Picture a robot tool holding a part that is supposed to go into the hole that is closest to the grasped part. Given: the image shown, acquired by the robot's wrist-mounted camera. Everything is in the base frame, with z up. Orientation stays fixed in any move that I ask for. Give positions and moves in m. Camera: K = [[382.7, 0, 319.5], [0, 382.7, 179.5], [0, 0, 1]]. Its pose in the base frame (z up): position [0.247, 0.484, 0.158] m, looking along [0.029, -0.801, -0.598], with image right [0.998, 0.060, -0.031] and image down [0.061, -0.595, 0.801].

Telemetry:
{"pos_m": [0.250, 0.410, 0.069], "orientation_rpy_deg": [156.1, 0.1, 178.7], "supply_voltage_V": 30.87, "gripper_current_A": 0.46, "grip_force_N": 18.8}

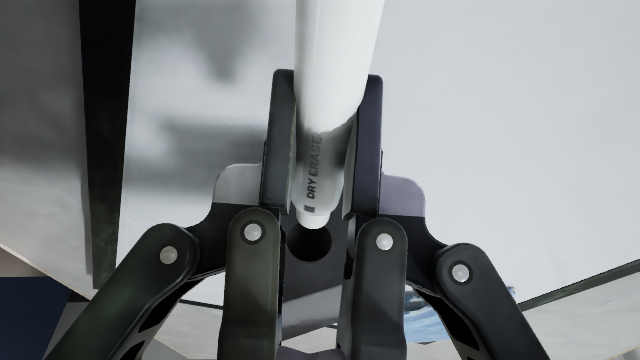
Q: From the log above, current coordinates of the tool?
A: [0.250, 0.410, 0.069]

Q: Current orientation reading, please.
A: [156.1, 0.1, 178.7]

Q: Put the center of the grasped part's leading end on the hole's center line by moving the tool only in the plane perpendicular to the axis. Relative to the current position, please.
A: [0.000, 0.000, -0.002]
